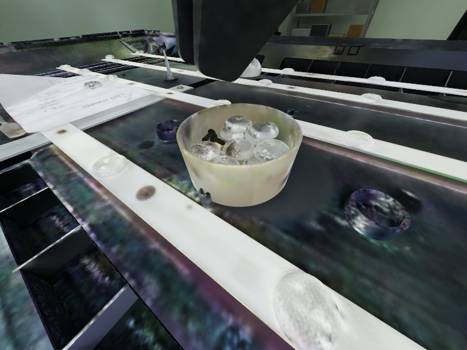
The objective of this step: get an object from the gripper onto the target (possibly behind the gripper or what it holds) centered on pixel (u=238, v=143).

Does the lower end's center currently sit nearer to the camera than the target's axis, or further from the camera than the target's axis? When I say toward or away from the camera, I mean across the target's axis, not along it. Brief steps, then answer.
Lower end at [236, 71], target at [238, 143]
Gap along the axis ≈ 31.7 mm
Pushed straight on, it lands at [237, 151]
Its miss has a component of 8.7 px nearer to the camera
Scale that way ≈ 1.23 px/mm
Offset = 8.7 / 1.23 = 7.1 mm
Answer: nearer
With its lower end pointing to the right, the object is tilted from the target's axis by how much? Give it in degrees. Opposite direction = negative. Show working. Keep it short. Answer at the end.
Lower end at [236, 71]
10 mm back along its center line: [239, 29]
If it were straight, that would be at [236, 29]
The difference has a component of 3.4 px to the right
At about 3.59 px/mm, that's 3.4 / 3.59 = 0.9 mm
Its back end leans asin(0.9 / 10) = 5° that way, so its lower end points to the left
Answer: -5
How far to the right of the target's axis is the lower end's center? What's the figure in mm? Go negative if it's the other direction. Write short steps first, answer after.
Lower end at [236, 71], target at [238, 143]
Gap along the axis ≈ 31.7 mm
Pushed straight on, it lands at [237, 151]
Its miss has a component of 1.3 px to the left
Scale that way ≈ 2.13 px/mm
Offset = 1.3 / 2.13 = 0.6 mm
Answer: -0.6
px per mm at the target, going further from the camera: 1.2
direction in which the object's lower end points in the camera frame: [-0.07, 0.74, 0.67]
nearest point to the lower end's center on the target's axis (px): [238, 66]
